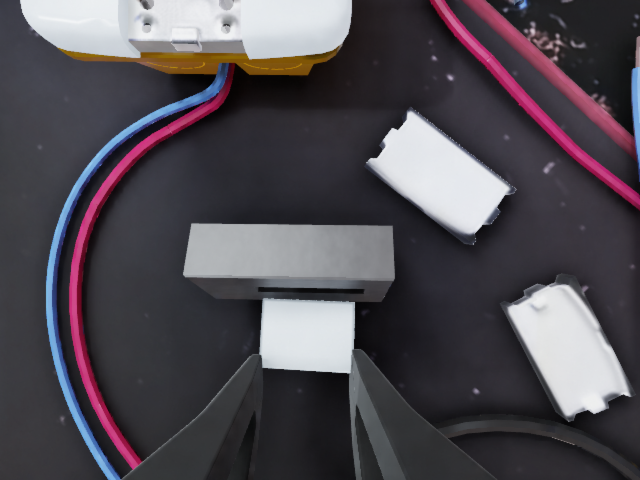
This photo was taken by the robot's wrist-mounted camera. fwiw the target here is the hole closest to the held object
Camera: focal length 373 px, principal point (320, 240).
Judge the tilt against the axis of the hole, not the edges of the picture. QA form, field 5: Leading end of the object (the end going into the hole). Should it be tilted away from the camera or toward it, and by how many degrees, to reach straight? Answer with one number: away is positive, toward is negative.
13°
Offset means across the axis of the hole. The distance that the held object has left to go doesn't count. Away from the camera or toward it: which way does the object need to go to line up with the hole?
toward
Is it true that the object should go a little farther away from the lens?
No
